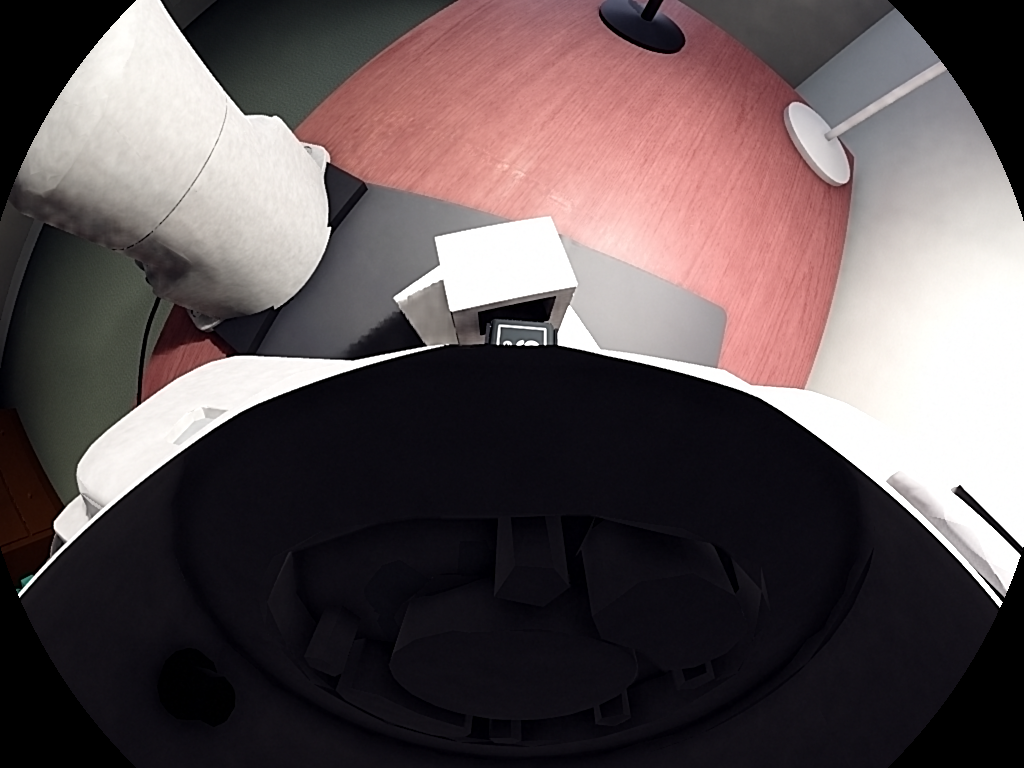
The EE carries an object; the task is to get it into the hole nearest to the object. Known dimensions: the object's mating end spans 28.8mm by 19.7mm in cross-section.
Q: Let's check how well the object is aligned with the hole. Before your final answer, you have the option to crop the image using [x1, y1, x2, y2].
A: [420, 230, 590, 400]
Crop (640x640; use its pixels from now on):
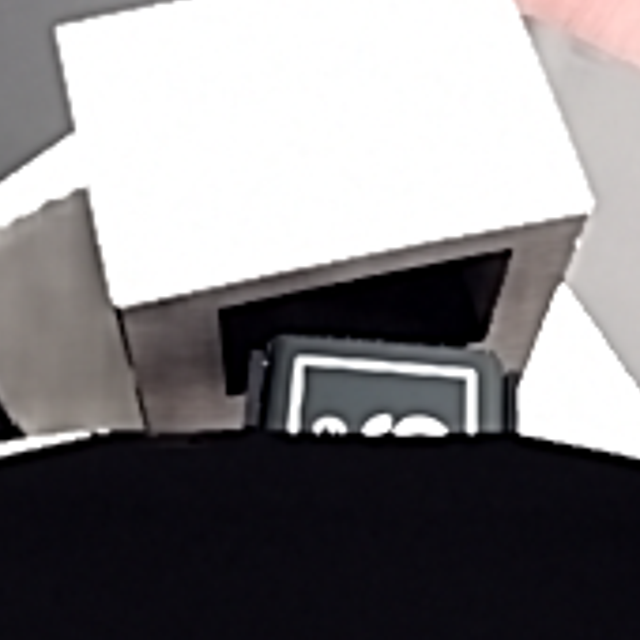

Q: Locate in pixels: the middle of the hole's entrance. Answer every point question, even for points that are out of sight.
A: [362, 325]

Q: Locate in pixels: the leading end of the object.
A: [381, 384]

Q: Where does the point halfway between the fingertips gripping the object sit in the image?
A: [375, 527]

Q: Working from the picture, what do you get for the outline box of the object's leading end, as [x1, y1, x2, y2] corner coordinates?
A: [255, 324, 508, 442]

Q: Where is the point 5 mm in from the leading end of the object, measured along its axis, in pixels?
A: [379, 419]

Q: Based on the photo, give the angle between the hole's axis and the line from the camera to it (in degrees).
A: 65.4 degrees

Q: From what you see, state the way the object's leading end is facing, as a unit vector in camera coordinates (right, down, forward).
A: [0.05, -0.87, 0.50]

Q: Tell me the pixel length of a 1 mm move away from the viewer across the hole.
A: 3.6

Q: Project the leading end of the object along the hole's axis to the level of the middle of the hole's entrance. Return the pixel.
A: [363, 325]

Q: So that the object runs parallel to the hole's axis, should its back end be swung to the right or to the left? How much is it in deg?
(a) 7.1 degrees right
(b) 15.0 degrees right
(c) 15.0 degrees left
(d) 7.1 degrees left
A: b

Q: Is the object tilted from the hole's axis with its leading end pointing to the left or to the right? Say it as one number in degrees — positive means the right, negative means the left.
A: +15.0

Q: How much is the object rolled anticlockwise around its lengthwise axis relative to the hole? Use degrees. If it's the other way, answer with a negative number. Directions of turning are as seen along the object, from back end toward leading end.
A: -2.2

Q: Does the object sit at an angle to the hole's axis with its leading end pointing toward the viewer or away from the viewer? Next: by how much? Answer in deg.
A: Away, 17.3 degrees

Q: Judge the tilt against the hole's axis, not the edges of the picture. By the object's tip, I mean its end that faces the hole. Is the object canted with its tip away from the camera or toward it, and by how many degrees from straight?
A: Tip away from the camera, 17.3°
